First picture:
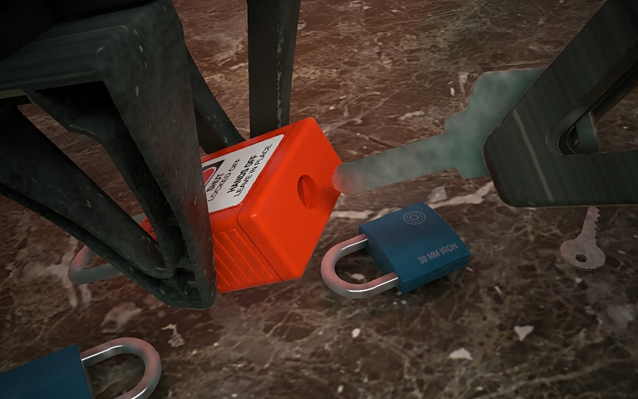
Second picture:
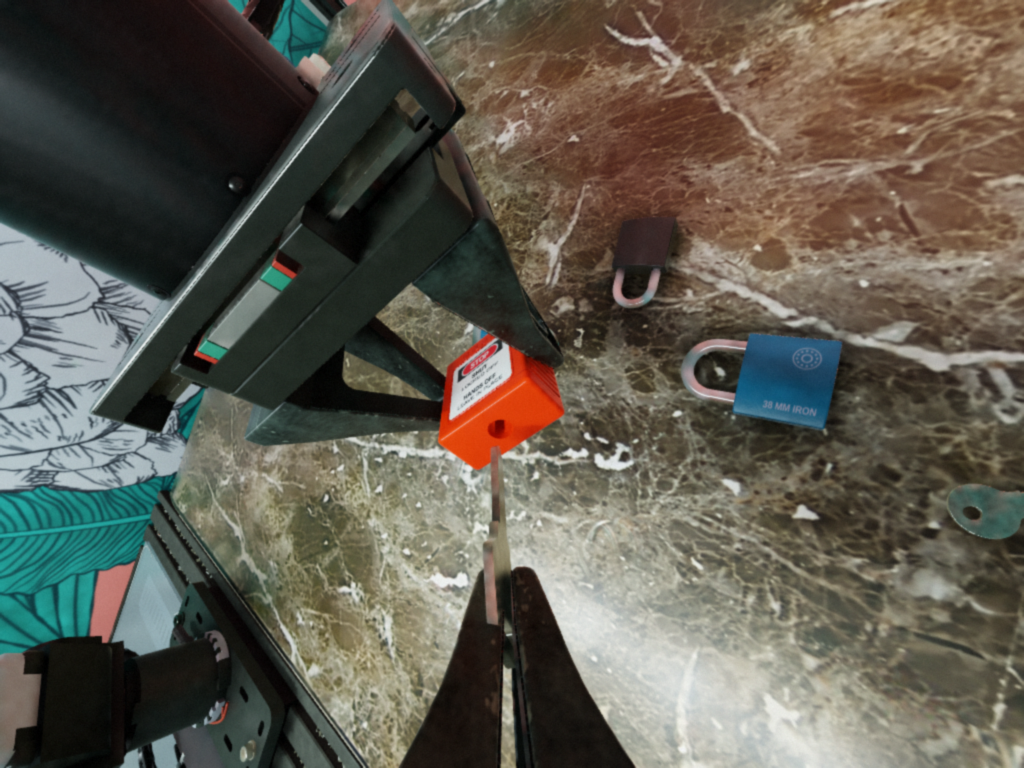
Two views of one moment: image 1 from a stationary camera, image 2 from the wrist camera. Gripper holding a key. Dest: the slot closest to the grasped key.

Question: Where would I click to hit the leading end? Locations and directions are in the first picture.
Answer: [334, 182]

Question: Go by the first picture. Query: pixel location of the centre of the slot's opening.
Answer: [308, 191]

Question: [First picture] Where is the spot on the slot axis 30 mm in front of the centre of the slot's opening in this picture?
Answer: [421, 158]

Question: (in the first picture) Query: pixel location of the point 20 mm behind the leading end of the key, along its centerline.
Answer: [412, 160]

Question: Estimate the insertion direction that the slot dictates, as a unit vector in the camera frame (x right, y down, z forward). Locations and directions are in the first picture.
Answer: [-0.80, 0.22, 0.56]

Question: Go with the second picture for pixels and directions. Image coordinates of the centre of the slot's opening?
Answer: [500, 429]

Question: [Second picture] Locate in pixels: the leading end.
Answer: [496, 448]

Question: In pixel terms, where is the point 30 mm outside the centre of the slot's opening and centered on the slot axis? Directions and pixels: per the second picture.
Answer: [505, 506]

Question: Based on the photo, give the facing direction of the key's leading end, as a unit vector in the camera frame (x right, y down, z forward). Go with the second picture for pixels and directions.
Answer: [-0.06, -0.59, 0.81]

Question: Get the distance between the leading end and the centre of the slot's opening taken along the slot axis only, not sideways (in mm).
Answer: 9

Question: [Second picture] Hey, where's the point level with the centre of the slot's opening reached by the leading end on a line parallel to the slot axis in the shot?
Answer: [495, 429]

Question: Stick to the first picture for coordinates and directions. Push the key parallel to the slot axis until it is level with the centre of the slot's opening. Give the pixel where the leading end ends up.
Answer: [304, 191]

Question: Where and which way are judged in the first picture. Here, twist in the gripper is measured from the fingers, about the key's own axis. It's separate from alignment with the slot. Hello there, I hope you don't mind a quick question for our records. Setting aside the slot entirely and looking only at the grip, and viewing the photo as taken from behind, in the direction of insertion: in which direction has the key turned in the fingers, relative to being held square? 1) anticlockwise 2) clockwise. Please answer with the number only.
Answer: 1

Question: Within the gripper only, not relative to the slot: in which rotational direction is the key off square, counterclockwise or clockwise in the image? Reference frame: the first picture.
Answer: Counterclockwise

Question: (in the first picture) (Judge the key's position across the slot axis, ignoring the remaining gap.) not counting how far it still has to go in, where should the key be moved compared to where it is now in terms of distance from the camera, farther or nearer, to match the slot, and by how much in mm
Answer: farther, 2 mm

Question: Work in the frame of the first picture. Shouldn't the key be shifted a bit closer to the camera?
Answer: No

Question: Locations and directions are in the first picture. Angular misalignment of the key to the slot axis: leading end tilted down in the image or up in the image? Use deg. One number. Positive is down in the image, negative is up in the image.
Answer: 0

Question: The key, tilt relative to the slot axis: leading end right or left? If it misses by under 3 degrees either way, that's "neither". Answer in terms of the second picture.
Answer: neither
